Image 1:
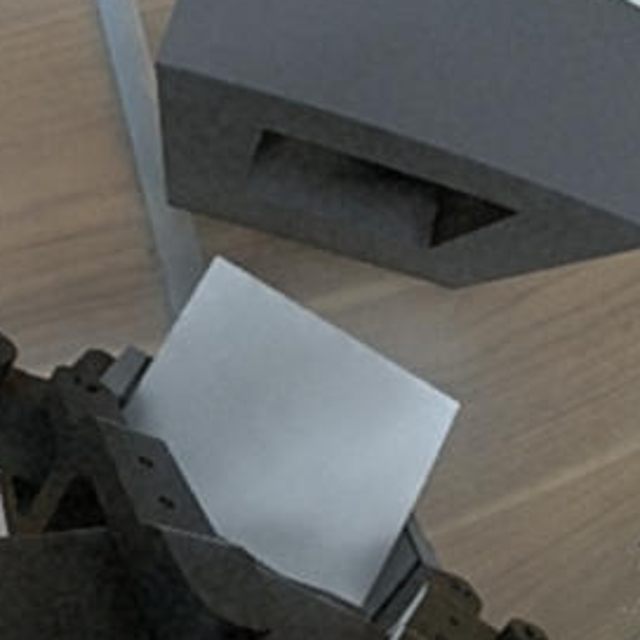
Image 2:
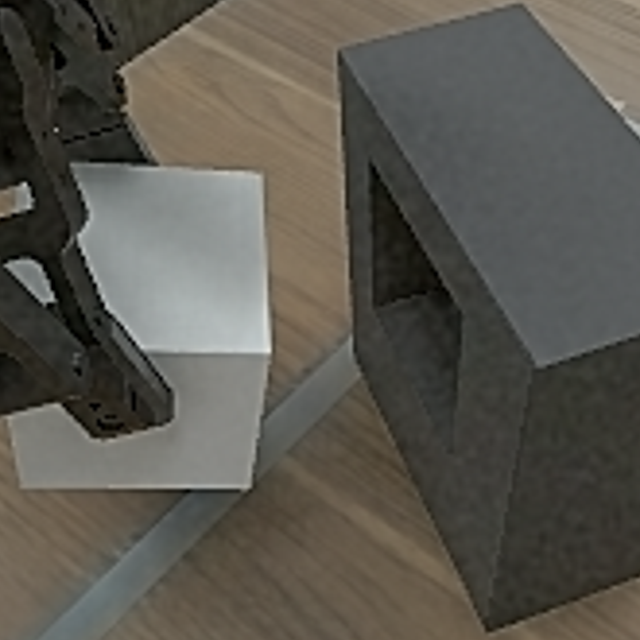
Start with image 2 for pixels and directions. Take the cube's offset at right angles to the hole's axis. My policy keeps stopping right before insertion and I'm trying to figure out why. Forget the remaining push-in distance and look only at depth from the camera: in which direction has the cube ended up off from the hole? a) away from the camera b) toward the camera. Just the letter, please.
a

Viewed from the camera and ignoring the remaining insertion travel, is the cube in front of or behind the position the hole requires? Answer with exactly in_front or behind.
behind

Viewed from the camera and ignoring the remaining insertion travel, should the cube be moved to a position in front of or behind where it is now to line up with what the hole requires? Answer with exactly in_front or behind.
in_front

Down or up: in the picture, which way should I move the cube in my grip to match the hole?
down

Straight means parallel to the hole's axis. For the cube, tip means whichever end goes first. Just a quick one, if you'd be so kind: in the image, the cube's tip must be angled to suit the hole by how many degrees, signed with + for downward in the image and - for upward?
-18.8°

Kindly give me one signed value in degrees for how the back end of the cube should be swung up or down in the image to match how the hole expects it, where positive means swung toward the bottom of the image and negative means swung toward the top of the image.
+18.8°

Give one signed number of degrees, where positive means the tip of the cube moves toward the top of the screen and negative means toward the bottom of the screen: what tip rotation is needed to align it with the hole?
18.8
